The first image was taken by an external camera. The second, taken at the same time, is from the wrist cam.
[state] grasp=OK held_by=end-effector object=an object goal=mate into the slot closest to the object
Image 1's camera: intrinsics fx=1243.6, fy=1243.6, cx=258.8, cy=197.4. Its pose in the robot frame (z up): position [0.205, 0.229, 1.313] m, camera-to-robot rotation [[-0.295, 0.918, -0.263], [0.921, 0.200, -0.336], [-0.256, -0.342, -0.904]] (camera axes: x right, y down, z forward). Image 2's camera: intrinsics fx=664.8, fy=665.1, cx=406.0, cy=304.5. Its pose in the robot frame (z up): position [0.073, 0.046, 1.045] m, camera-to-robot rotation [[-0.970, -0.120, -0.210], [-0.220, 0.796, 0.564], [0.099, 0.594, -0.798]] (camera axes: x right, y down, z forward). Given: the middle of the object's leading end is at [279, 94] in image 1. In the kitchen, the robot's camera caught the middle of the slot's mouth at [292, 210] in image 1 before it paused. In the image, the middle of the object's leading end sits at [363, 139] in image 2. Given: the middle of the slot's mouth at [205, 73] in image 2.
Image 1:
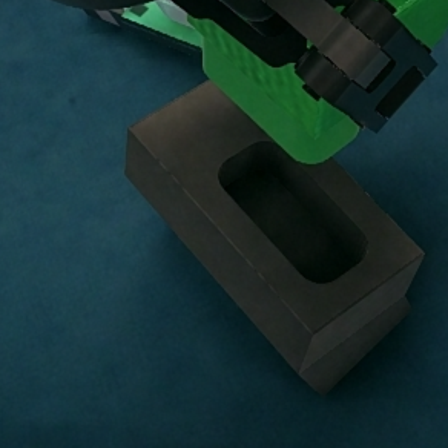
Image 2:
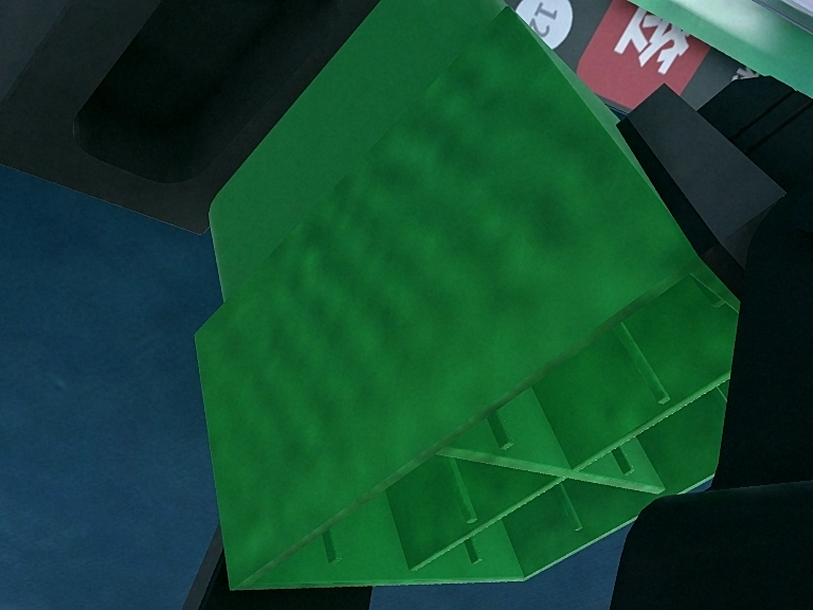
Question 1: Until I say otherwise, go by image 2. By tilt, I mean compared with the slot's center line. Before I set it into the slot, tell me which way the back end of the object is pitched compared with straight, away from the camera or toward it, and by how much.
Toward the camera by 5.5°
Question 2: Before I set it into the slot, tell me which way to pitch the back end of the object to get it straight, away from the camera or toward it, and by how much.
Away from the camera by 5.5°
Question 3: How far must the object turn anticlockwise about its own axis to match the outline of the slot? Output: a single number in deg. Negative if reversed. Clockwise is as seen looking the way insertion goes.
-1.6
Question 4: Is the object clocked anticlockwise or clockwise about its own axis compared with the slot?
Anticlockwise
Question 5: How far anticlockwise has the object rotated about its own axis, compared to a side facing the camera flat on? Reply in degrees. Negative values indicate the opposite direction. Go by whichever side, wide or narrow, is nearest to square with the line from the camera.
29.2
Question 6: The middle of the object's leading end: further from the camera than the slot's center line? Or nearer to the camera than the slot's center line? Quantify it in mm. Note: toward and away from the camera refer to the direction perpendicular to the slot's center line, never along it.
8.2 mm nearer
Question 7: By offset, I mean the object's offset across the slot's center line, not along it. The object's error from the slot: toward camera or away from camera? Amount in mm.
Toward camera, 8.2 mm.
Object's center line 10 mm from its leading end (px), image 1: [281, 77]
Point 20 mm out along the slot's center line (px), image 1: [301, 180]
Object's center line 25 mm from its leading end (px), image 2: [409, 249]
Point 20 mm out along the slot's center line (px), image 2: [222, 143]
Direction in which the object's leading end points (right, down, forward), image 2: [-0.29, -0.76, 0.58]
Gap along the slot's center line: 37.1 mm
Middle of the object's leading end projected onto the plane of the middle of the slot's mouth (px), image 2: [310, 5]
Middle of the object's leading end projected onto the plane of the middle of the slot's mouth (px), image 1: [265, 154]
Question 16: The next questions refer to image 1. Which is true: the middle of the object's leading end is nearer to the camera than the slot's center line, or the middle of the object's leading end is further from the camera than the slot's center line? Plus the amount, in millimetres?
20.1 mm further
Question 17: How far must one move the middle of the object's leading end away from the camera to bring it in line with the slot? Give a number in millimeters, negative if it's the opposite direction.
-20.1
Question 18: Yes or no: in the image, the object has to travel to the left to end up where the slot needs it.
No
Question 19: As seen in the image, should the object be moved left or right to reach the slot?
Right
